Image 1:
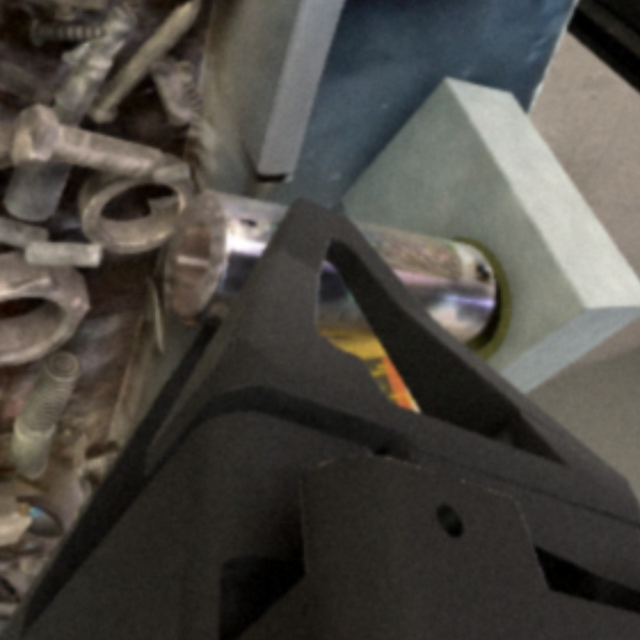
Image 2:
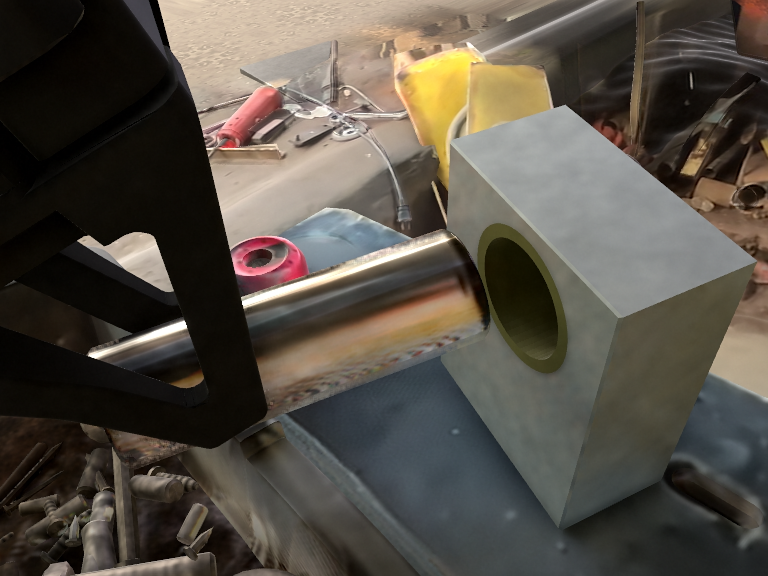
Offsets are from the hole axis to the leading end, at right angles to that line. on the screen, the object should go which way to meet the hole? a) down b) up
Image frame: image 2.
a

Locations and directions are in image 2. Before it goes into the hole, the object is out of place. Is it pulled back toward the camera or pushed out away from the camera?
Pushed out

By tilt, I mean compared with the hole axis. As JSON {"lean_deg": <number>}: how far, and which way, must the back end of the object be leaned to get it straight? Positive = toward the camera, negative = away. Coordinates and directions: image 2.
{"lean_deg": 5.8}

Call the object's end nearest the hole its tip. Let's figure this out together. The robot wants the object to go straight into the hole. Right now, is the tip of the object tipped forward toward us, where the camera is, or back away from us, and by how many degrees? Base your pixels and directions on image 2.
Forward toward us, 5.8 degrees.
